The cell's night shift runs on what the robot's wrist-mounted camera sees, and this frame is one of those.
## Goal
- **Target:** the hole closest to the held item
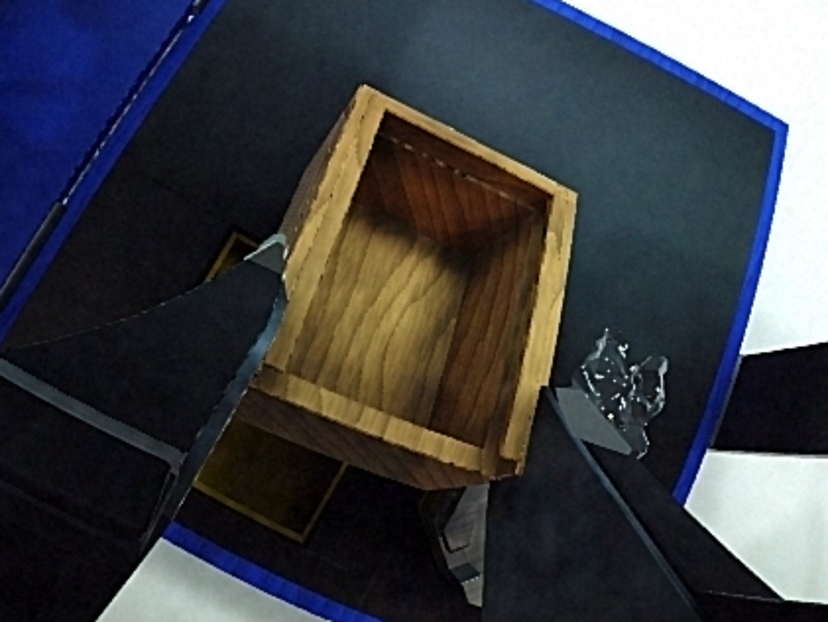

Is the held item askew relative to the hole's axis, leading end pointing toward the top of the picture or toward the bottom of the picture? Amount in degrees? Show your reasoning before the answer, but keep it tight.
Leading end at [362, 326]
30 mm back along its center line: [431, 278]
If it were straight, that would be at [382, 313]
The difference has a component of 34.3 px toward the top of the picture
At about 6.23 px/mm, that's 34.3 / 6.23 = 5.5 mm
Its tail end leans asin(5.5 / 30) = 11° that way, so its leading end points toward the bottom of the picture
=> down, 11 degrees

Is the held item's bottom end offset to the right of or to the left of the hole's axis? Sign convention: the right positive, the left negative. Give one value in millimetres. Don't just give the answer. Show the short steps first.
Leading end at [362, 326], hole at [265, 388]
Gap along the axis ≈ 16.1 mm
Pushed straight in, it lands at [354, 331]
Its miss has a component of 88.9 px to the right
Scale that way ≈ 4.6 px/mm
Offset = 88.9 / 4.6 = 19.3 mm
=> 19.3

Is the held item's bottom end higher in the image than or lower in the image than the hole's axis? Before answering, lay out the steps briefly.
Leading end at [362, 326], hole at [265, 388]
Gap along the axis ≈ 16.1 mm
Pushed straight in, it lands at [354, 331]
Its miss has a component of 57.1 px toward the top of the picture
Scale that way ≈ 4.46 px/mm
Offset = 57.1 / 4.46 = 12.8 mm
=> higher

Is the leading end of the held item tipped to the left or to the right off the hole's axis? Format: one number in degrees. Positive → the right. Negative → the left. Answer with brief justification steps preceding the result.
Leading end at [362, 326]
30 mm back along its center line: [431, 278]
If it were straight, that would be at [382, 313]
The difference has a component of 51.6 px to the right
At about 6.28 px/mm, that's 51.6 / 6.28 = 8.2 mm
Its tail end leans asin(8.2 / 30) = 16° that way, so its leading end points to the left
=> -16

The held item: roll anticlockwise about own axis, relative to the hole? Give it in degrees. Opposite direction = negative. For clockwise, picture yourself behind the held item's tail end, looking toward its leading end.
6

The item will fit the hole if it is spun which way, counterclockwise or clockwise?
clockwise
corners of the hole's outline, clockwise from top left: [231, 224], [426, 325], [304, 550], [104, 438]
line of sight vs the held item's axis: 26 degrees
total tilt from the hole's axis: 19 degrees
